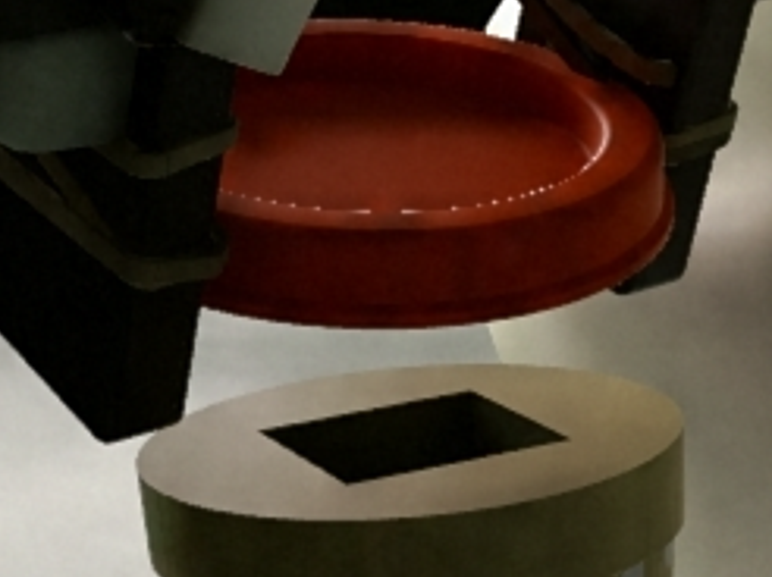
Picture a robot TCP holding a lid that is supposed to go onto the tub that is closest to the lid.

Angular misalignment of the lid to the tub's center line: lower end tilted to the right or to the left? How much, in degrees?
Left, 5.9°
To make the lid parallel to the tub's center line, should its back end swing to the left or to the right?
Left
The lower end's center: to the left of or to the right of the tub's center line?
Left
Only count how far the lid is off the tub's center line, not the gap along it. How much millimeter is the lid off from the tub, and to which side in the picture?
2 mm to the left
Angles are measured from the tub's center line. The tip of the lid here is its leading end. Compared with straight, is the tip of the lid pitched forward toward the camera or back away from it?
The tip is pitched back away from the camera.
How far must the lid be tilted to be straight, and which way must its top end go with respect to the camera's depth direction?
11.3 degrees, top end away from the camera
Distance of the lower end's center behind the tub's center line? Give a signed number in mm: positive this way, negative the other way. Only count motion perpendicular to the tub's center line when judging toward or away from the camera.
+4
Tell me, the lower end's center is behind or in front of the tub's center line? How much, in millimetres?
Behind, 4 mm
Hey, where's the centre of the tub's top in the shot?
(411, 432)
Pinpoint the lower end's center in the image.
(368, 200)
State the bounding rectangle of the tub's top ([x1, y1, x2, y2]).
[137, 359, 680, 519]
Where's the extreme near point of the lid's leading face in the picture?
(372, 331)
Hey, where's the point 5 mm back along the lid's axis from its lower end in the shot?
(369, 145)
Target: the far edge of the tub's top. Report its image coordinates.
(404, 362)
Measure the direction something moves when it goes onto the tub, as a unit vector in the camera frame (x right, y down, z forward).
[0.05, 0.96, 0.29]
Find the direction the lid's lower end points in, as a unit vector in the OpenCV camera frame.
[-0.08, 0.89, 0.45]
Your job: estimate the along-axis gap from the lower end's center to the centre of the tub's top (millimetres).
20 mm
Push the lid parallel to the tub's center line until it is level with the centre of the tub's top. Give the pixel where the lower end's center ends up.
(388, 422)
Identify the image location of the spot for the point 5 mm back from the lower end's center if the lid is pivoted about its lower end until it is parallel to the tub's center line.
(362, 141)
